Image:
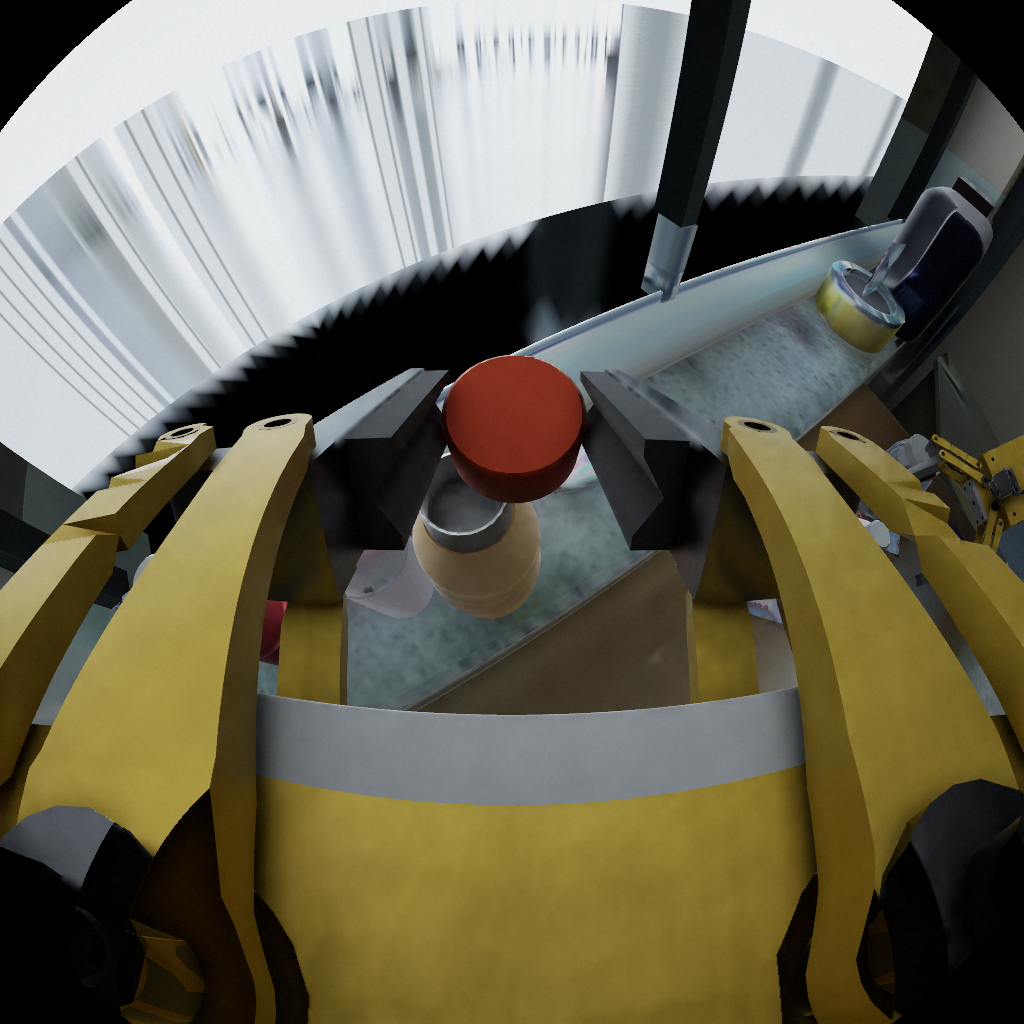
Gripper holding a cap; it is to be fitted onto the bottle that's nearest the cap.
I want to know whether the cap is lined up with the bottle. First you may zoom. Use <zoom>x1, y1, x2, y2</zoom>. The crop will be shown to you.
<zoom>290, 250, 650, 610</zoom>
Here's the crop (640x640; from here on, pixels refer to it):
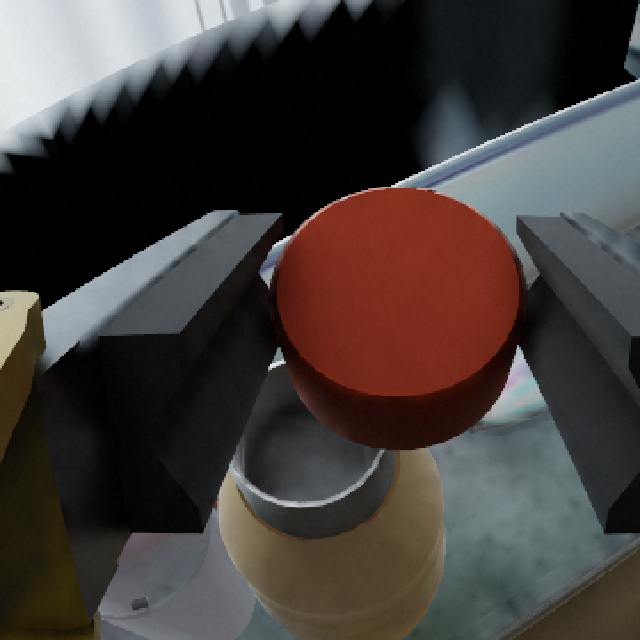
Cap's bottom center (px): (399, 341)
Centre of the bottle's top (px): (305, 429)
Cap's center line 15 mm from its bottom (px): (398, 300)
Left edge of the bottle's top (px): (220, 444)
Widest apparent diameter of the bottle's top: 173 px
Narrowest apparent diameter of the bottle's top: 155 px
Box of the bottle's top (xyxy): [220, 354, 392, 511]
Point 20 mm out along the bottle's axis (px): (291, 383)
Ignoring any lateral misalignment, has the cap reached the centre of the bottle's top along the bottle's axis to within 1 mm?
No
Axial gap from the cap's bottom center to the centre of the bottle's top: 27.8 mm
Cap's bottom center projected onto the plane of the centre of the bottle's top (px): (402, 412)
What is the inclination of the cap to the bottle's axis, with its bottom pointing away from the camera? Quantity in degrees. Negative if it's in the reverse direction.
5
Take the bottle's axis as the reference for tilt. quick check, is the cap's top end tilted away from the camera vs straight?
no
